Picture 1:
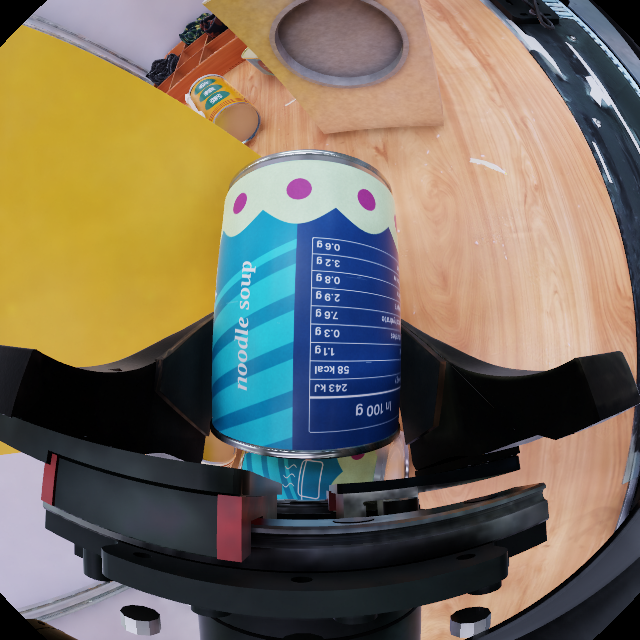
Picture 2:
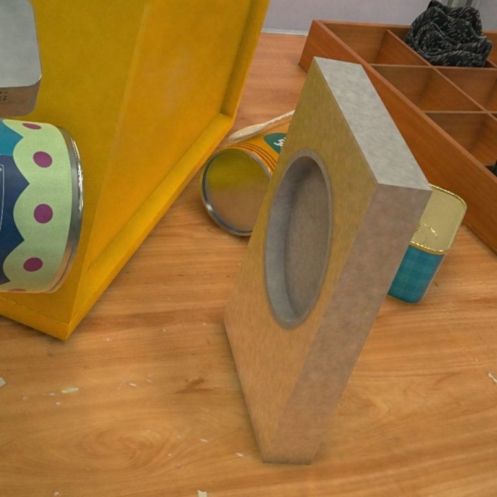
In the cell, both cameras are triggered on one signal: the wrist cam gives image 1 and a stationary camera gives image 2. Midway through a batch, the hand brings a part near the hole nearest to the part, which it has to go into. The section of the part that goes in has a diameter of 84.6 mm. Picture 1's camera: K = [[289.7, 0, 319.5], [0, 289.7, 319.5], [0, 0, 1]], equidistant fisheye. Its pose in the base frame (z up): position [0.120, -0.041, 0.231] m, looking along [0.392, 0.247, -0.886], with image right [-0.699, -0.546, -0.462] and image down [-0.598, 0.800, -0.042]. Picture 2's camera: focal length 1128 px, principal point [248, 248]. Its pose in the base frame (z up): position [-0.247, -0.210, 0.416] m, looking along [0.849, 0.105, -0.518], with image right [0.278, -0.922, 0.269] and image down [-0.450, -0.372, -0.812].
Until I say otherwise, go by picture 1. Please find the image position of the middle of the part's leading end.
[310, 199]
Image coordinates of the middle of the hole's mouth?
[338, 45]
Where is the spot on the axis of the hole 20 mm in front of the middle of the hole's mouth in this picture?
[335, 61]
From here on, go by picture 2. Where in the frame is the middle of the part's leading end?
[54, 209]
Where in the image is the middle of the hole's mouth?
[295, 238]
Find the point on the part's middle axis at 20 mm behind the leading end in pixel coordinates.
[15, 206]
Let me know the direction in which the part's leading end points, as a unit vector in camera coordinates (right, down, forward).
[0.87, 0.06, 0.48]
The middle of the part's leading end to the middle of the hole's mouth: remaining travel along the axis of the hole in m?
0.1310 m
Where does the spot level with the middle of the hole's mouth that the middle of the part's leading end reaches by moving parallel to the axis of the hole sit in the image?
[296, 237]
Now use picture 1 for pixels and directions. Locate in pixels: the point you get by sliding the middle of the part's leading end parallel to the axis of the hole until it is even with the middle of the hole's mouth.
[338, 44]
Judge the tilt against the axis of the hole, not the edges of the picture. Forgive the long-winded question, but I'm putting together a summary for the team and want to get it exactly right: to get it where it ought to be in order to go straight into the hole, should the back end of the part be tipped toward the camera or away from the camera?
Away
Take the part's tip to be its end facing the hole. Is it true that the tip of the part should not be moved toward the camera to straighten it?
No
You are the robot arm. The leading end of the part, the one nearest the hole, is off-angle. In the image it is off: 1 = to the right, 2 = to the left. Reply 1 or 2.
2
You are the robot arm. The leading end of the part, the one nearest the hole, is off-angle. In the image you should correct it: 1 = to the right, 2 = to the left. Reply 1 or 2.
1
